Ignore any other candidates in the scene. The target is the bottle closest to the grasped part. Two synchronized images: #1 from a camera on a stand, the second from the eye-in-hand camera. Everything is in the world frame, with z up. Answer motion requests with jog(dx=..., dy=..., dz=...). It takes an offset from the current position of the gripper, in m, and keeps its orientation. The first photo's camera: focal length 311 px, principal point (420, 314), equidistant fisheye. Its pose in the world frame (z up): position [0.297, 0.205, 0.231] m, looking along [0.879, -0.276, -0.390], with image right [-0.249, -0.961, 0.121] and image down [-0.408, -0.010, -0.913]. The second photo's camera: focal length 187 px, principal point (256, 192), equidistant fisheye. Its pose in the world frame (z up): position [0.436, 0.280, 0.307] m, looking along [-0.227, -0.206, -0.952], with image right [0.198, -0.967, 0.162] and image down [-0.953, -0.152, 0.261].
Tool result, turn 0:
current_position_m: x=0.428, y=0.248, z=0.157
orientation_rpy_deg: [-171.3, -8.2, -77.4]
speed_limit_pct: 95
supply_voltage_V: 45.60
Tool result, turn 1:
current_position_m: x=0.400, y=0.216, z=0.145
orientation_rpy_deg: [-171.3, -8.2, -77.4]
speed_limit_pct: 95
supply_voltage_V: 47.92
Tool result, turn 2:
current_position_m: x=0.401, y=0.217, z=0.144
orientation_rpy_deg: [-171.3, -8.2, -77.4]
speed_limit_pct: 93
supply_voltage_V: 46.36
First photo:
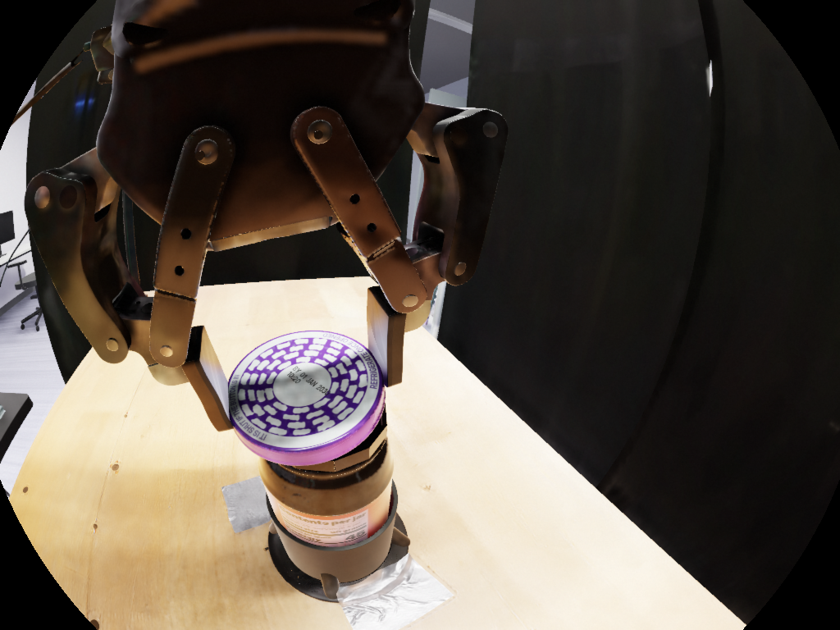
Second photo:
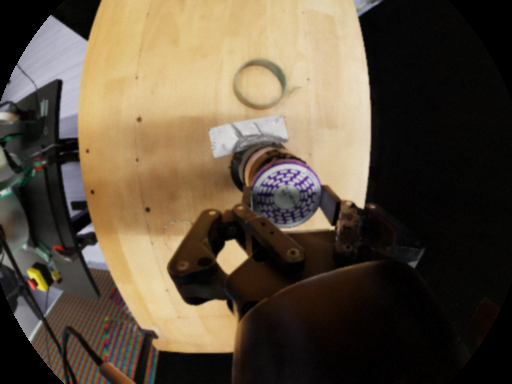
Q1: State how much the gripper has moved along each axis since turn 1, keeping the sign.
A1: x=0.001, y=0.001, z=-0.001
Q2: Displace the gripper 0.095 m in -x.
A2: jog(dx=-0.095, dy=0.000, dz=0.000)
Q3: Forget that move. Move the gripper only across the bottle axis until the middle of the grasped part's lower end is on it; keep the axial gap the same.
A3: jog(dx=0.005, dy=-0.006, dz=0.000)
